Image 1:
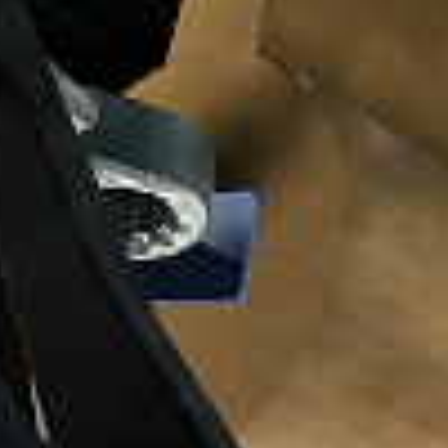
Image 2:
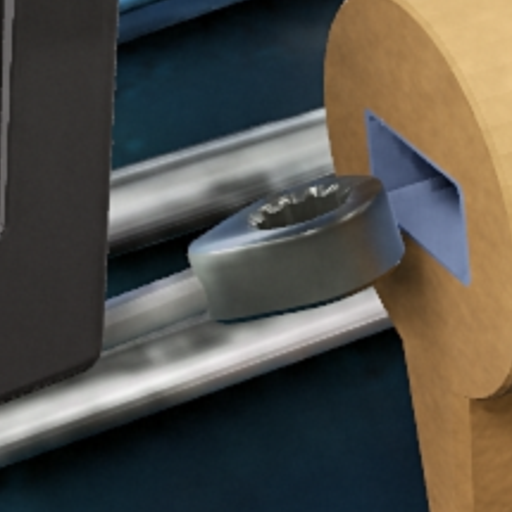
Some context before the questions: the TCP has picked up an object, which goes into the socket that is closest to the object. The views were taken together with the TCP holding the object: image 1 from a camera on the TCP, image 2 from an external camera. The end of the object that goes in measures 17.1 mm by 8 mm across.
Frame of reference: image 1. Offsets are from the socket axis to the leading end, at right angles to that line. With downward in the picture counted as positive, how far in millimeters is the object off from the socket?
-2.1 mm
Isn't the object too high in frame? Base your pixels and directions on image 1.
Yes
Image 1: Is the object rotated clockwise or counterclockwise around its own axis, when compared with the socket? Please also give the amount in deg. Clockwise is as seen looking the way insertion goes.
Counterclockwise, 14 deg
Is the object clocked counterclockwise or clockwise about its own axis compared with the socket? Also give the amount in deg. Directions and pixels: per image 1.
Counterclockwise, 14 deg
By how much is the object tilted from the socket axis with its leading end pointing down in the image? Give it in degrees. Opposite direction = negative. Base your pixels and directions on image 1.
+9
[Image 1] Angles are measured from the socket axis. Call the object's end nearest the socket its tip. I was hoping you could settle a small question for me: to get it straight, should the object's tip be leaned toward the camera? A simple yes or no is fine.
Yes
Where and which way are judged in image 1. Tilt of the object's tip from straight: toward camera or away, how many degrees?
Away, 2°
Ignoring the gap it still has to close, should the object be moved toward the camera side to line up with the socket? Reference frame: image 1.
No
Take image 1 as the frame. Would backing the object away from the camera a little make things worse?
No
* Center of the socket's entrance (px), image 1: (173, 247)
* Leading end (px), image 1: (172, 222)
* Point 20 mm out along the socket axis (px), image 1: (40, 178)
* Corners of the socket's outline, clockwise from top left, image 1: (114, 199), (257, 190), (239, 299), (92, 302)
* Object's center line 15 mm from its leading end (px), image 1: (89, 149)
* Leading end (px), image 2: (391, 212)
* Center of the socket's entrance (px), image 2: (416, 196)
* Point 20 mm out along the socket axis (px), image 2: (232, 253)
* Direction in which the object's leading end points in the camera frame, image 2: [0.90, -0.35, 0.25]
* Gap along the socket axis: 2.3 mm
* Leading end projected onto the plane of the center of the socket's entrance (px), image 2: (411, 206)
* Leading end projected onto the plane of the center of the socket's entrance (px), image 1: (187, 229)
